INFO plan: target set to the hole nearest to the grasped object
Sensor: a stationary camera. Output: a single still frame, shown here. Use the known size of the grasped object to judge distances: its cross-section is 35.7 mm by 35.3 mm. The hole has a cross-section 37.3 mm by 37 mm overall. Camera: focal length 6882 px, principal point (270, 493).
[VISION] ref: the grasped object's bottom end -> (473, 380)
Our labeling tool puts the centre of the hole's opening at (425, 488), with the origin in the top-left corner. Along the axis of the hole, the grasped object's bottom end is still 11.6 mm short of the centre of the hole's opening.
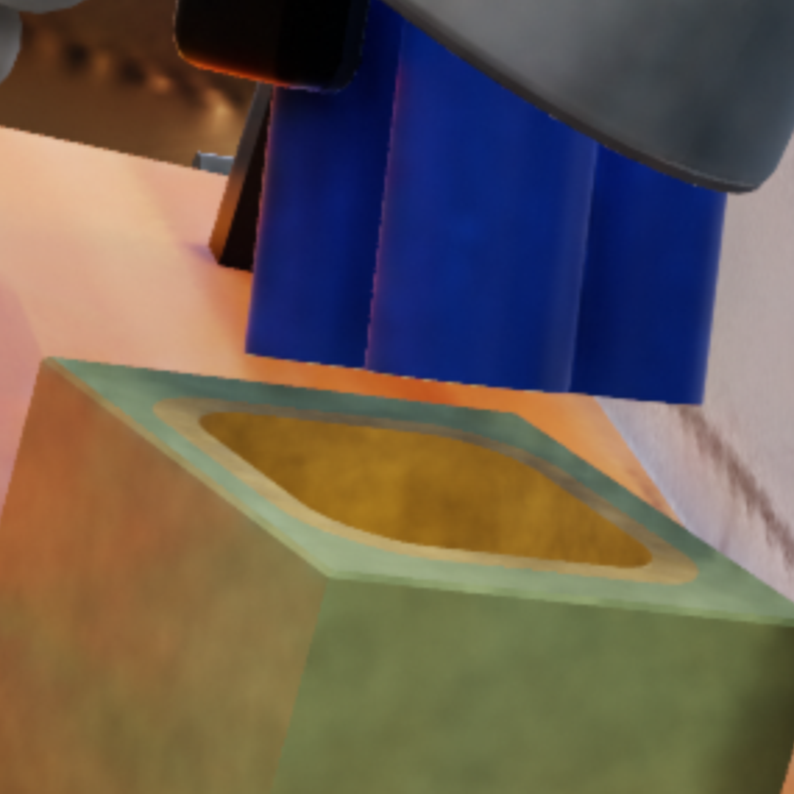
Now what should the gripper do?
Swing the grasped object's tail end 9° right and 11° toward the camera, pivoting on its lower end. Turn it 10° clockwise, as seen from its tail end. Shift the grasped object 1.6 mm left and 1.6 mm away from the camera. Then push it straight in.
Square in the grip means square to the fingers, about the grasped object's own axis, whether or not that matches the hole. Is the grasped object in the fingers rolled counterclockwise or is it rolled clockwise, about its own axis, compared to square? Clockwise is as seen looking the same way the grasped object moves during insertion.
Counterclockwise
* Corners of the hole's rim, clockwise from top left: (167, 403), (496, 442), (687, 574), (348, 537)
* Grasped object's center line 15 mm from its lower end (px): (491, 220)
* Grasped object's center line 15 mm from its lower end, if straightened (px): (514, 227)
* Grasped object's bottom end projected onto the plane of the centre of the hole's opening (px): (441, 496)
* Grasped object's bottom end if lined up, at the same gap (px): (457, 372)
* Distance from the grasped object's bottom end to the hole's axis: 2.3 mm
